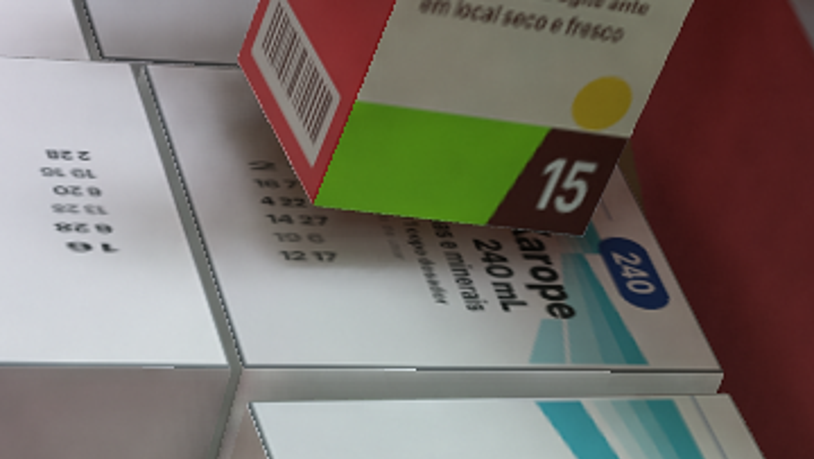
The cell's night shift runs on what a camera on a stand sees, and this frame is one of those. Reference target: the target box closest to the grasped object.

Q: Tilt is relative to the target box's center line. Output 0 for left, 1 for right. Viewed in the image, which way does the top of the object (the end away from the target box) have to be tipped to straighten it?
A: 0

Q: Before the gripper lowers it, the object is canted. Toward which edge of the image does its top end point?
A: Right

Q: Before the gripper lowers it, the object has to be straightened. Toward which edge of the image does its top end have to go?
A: Left

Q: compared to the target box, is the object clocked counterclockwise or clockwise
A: counterclockwise

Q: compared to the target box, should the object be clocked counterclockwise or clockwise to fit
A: clockwise

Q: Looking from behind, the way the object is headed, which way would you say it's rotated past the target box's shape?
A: Counterclockwise.

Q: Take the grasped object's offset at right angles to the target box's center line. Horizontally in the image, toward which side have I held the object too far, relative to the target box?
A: The left.

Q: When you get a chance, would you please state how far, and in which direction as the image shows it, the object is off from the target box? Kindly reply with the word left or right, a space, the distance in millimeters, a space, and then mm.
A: left 5 mm

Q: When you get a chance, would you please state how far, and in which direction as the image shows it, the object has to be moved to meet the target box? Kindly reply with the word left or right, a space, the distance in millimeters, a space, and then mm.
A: right 5 mm

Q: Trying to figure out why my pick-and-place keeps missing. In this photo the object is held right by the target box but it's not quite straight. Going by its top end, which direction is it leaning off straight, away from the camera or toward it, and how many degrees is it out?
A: Away from the camera, 6°

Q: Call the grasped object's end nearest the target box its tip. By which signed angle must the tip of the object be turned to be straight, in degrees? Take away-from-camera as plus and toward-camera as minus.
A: +6°

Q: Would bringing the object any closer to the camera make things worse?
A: No

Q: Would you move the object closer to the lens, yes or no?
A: Yes
